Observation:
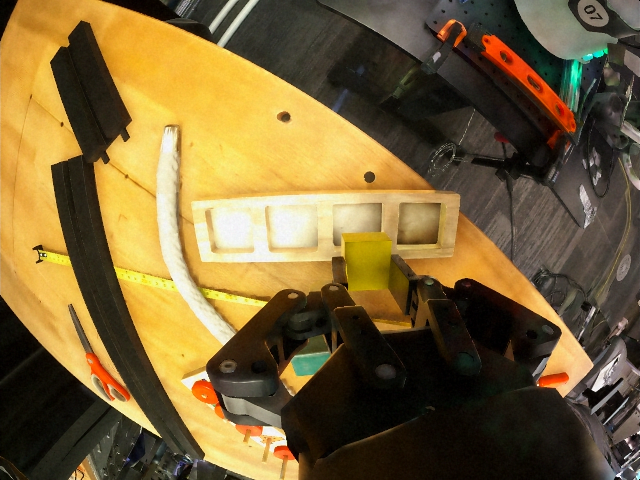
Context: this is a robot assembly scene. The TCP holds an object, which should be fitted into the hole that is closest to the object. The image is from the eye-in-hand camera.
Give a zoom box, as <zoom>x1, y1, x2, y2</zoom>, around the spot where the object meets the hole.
<zoom>290, 170, 430, 310</zoom>
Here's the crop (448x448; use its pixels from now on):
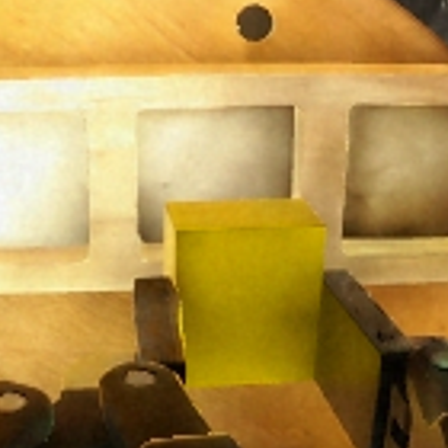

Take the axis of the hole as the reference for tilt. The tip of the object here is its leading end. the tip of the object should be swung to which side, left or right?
right

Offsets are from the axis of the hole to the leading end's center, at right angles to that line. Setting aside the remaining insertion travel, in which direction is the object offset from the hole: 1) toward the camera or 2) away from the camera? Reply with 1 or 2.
2

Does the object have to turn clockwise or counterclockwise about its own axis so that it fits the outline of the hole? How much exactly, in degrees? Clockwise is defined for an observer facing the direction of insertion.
Counterclockwise, 1 degree

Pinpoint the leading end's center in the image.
[233, 275]

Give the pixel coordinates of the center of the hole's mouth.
[218, 185]

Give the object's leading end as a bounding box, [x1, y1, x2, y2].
[163, 196, 304, 351]

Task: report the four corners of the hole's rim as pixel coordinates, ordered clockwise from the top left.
[133, 107], [302, 104], [297, 258], [137, 262]

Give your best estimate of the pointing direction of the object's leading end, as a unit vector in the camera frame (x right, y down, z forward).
[-0.04, -0.32, 0.95]

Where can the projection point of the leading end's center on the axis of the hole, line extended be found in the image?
[236, 238]

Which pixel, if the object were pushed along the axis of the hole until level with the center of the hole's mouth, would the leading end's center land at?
[216, 217]
